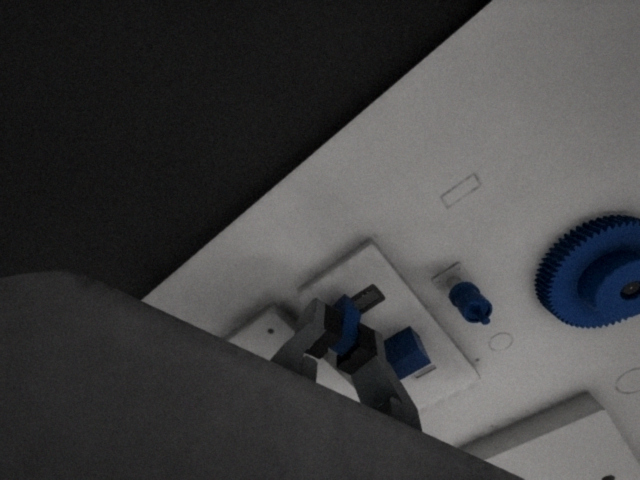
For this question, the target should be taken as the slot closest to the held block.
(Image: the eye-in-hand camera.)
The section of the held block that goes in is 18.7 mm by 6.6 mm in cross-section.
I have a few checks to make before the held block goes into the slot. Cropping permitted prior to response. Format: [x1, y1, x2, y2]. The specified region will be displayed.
[270, 230, 410, 370]
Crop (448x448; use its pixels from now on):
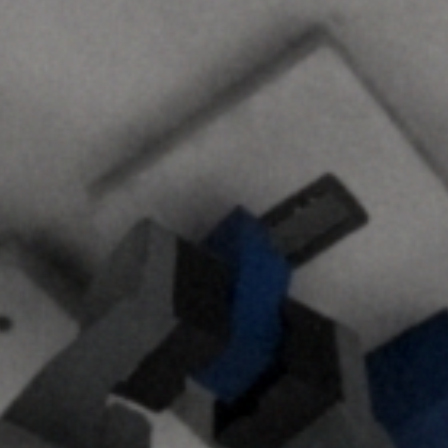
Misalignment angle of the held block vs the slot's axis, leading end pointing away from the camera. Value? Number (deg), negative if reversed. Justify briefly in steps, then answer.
If it were straight, the held block would be seen about 36° from end-on
It's seen about 36° from end-on
Its rear end leans 36 - 36 = 0°
So: 0
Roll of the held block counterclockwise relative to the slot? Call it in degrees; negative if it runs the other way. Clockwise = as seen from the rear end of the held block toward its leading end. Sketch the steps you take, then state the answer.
Across its leading end, its midline runs from (178, 286) to (254, 214)
Matched to the slot, that would run from (171, 280) to (260, 221)
So it's rolled about 10° counterclockwise
So: 10
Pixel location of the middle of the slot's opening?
(292, 234)
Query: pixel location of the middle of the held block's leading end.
(215, 251)
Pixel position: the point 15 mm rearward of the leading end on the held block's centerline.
(222, 312)
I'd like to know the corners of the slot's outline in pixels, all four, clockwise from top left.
(232, 249), (326, 188), (352, 218), (258, 278)
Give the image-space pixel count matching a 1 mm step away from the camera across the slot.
5.0
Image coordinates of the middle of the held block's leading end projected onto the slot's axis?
(294, 245)
